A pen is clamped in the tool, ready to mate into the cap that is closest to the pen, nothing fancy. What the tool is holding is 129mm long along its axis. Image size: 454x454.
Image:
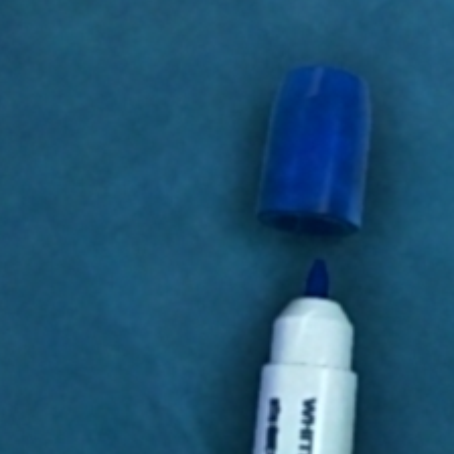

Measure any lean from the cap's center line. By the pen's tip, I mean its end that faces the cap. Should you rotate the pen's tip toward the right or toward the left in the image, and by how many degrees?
Toward the right, 2°
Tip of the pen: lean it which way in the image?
Right
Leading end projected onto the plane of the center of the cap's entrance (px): [324, 222]
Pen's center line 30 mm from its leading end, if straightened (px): [299, 428]
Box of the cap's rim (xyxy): [269, 215, 344, 235]
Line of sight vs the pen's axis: 73°
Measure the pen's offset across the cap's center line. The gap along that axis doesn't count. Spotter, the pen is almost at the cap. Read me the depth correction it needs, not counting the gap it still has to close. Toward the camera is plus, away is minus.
-4.3 mm
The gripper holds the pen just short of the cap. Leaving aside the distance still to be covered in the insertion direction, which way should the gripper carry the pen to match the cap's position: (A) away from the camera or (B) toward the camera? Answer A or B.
A
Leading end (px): [319, 260]
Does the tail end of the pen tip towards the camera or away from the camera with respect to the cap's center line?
Towards
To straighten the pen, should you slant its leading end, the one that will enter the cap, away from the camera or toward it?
toward
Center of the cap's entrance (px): [307, 225]
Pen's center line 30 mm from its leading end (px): [304, 428]
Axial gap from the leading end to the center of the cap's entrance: 7.1 mm
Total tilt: 6°
